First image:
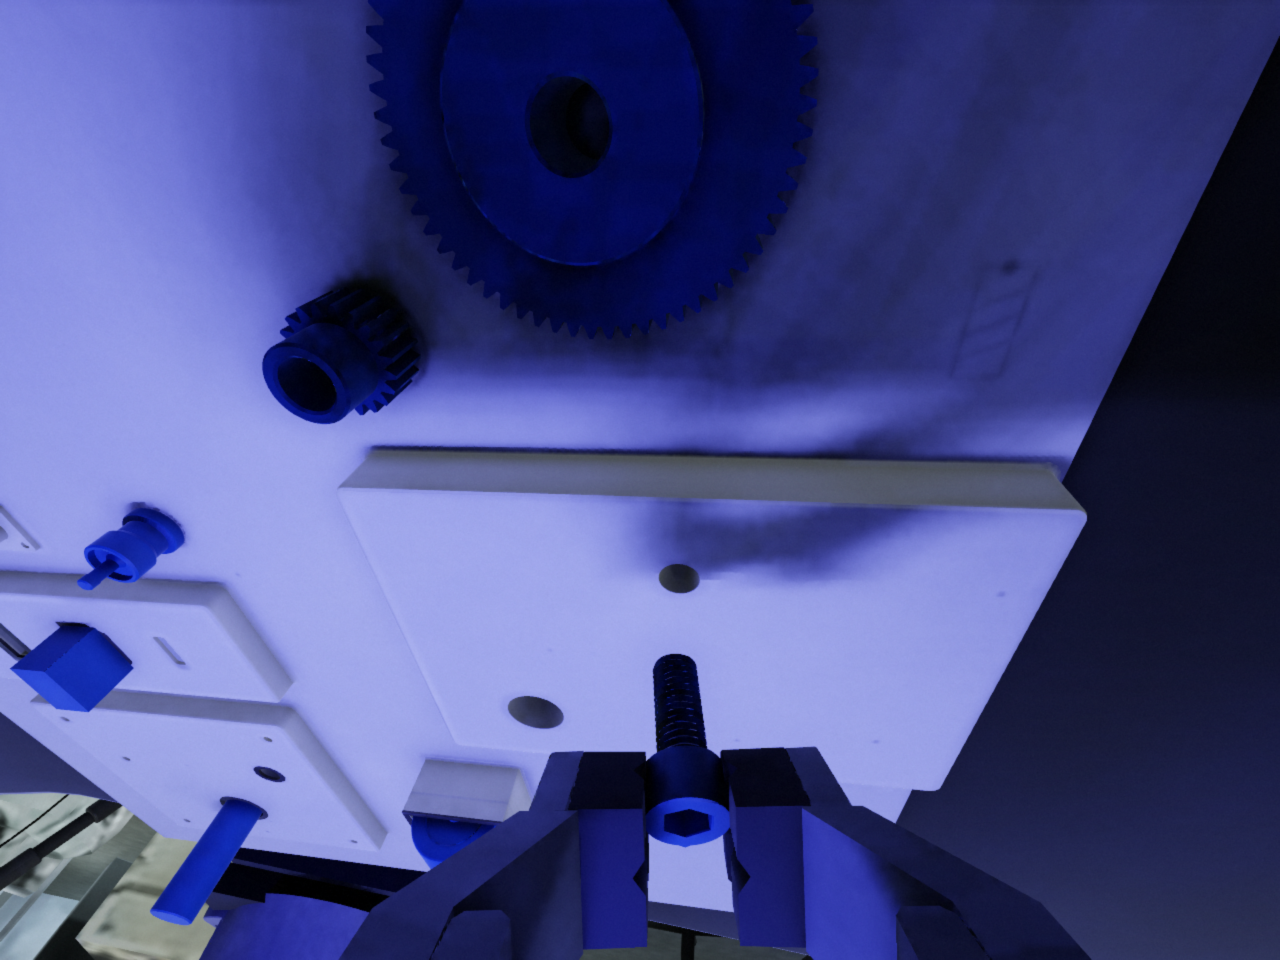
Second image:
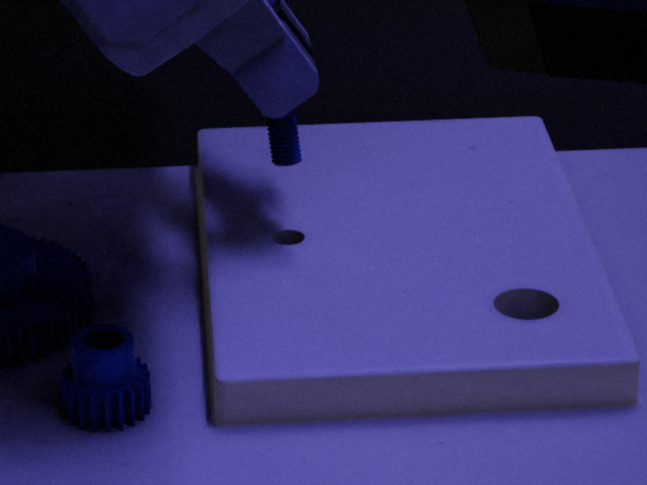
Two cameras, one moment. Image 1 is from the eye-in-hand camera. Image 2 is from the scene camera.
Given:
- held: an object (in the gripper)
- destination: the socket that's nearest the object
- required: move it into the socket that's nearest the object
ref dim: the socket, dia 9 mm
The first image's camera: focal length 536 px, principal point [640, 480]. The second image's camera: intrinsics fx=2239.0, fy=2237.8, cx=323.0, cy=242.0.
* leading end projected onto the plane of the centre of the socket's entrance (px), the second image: [287, 236]
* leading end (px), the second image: [286, 161]
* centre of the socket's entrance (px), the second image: [288, 237]
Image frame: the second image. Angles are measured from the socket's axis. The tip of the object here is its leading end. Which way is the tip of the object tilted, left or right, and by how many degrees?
Right, 6 degrees
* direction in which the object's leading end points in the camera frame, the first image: [0.00, -0.50, 0.87]
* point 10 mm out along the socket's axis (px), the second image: [287, 204]
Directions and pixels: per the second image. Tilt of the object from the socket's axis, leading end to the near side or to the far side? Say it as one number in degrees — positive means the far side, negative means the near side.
-7
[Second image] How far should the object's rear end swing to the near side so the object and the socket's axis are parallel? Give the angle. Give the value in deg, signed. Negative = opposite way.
7
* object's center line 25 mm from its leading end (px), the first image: [684, 801]
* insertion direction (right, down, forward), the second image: [0.01, 0.89, 0.46]
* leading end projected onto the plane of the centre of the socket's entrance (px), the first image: [681, 579]
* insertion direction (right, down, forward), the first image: [0.12, -0.58, 0.81]
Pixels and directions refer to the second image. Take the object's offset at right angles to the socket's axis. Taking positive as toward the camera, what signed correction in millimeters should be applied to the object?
+0.6 mm
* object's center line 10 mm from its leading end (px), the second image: [282, 126]
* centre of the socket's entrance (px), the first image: [679, 579]
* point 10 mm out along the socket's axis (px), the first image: [675, 614]
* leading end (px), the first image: [674, 666]
